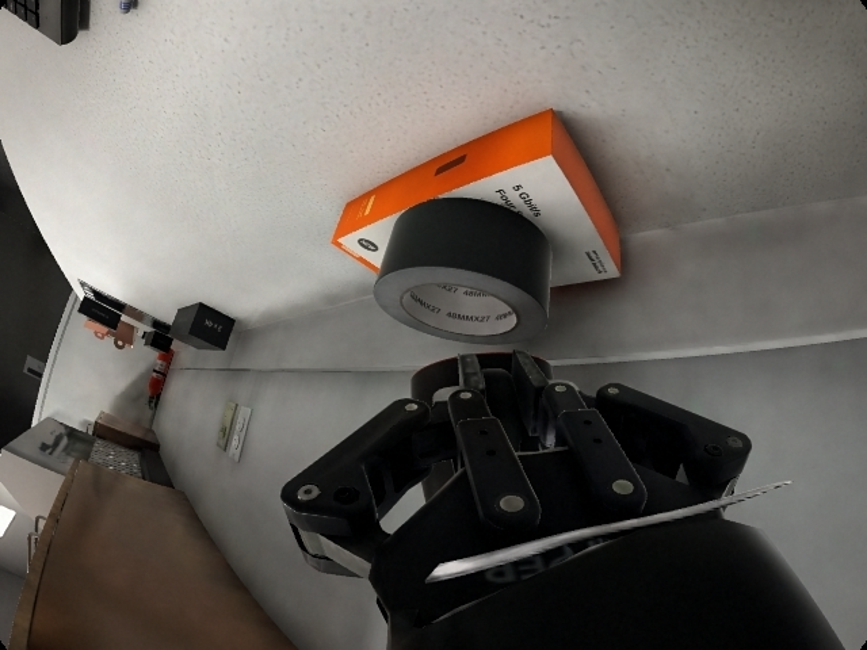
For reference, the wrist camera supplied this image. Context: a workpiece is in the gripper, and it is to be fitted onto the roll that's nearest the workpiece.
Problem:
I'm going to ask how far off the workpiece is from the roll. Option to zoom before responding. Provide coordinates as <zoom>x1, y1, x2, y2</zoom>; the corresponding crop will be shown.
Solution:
<zoom>330, 190, 710, 570</zoom>
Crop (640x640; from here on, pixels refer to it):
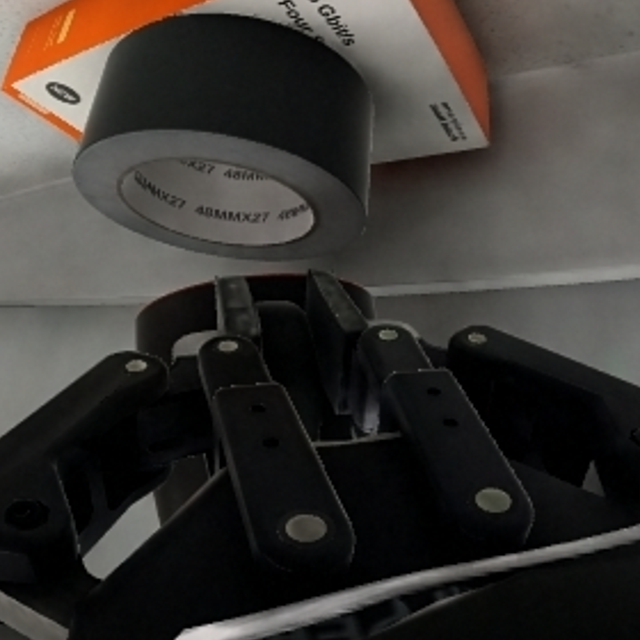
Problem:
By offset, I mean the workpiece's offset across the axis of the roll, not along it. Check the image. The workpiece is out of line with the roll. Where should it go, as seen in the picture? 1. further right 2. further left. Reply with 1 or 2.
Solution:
2
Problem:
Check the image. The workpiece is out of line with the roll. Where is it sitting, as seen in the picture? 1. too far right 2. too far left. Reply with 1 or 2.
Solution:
1
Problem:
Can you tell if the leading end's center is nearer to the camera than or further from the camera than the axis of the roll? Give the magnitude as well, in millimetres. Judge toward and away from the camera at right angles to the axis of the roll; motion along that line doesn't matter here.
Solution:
Hard to tell from this view: somewhere between 8 mm nearer and 2 mm further. I'd look again from closer, or from another side.
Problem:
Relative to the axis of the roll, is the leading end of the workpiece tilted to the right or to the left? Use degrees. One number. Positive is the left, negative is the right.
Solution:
13.9
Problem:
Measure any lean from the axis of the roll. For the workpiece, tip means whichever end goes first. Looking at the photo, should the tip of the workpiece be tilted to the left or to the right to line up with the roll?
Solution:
To the right.
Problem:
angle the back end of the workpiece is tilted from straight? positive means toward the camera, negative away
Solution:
+4.9°
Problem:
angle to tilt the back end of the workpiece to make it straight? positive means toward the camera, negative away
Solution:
-4.9°
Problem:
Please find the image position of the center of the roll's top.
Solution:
(216, 208)
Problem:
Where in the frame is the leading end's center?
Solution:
(254, 317)
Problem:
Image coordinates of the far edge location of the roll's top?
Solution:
(213, 256)
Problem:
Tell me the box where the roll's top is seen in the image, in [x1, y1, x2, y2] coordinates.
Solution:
[72, 129, 367, 261]
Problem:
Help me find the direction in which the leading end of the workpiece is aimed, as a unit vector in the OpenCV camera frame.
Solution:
[-0.04, -0.90, 0.44]
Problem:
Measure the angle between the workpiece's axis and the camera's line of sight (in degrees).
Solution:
72.5 degrees
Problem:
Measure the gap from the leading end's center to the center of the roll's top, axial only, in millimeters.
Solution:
41 mm
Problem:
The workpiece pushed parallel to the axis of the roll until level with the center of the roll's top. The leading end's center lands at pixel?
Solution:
(271, 217)
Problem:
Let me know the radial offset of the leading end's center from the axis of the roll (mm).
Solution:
22 mm
